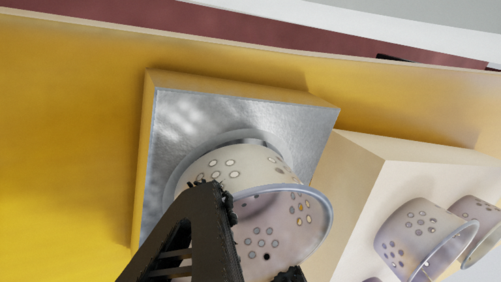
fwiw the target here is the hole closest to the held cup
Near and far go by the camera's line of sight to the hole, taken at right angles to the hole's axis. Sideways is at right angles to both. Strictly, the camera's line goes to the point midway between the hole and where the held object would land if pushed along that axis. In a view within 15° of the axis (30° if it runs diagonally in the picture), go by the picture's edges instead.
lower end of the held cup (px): x=233, y=187
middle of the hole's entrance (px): x=234, y=191
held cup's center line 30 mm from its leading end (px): x=250, y=237
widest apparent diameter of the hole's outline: 123 px
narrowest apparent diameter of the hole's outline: 84 px
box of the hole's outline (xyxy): [173, 138, 285, 236]
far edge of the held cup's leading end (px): x=251, y=215
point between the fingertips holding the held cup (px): x=248, y=223
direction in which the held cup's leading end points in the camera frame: [-0.30, -0.58, 0.76]
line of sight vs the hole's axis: 47°
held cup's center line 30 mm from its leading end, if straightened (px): x=259, y=229
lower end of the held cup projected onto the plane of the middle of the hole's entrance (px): x=229, y=181
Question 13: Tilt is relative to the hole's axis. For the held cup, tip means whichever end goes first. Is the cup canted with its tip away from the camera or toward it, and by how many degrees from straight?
Tip toward the camera, 2°
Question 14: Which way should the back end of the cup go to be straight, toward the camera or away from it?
Toward the camera, by 2°.
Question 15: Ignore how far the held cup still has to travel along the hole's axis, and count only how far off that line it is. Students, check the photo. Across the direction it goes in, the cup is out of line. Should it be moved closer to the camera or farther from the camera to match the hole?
Farther
